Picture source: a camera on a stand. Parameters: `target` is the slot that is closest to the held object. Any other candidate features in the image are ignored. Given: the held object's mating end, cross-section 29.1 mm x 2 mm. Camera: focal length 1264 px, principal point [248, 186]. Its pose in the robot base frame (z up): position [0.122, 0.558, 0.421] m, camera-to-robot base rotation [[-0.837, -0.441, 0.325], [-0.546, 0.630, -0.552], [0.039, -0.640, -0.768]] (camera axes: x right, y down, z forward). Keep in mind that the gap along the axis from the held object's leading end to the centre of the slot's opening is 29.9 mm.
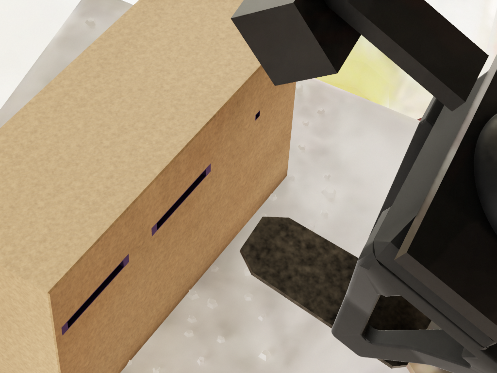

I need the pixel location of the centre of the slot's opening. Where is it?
[181, 199]
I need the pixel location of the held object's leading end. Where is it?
[251, 233]
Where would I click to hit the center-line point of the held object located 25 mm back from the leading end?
[311, 271]
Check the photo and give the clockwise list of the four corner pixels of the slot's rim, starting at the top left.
[206, 169], [205, 176], [156, 230], [156, 223]
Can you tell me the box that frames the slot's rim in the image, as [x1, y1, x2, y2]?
[156, 169, 206, 230]
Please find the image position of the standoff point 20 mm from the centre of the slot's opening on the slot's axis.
[227, 224]
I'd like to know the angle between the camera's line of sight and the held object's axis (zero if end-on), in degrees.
86.2
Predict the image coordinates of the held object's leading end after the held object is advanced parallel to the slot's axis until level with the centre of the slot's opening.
[181, 196]
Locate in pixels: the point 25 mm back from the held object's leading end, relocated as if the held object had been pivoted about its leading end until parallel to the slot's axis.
[311, 266]
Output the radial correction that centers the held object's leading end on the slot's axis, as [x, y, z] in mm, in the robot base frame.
[0.0, 0.0, -1.6]
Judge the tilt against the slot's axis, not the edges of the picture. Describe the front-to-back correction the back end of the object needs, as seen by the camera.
Leaning toward the camera
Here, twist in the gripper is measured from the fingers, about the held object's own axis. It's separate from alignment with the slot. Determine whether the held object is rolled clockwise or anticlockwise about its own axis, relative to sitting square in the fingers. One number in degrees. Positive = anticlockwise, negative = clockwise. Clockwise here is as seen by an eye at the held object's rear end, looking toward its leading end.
3.2
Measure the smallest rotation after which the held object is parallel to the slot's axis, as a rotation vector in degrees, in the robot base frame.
[0, 14, -5]
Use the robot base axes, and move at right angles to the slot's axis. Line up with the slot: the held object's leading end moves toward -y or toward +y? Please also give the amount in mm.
0.0 mm
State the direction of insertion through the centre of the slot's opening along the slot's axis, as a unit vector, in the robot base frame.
[1.00, 0.00, 0.00]
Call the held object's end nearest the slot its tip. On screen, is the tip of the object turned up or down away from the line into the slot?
up
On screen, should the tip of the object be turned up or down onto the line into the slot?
down
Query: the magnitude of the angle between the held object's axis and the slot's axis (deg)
14.5
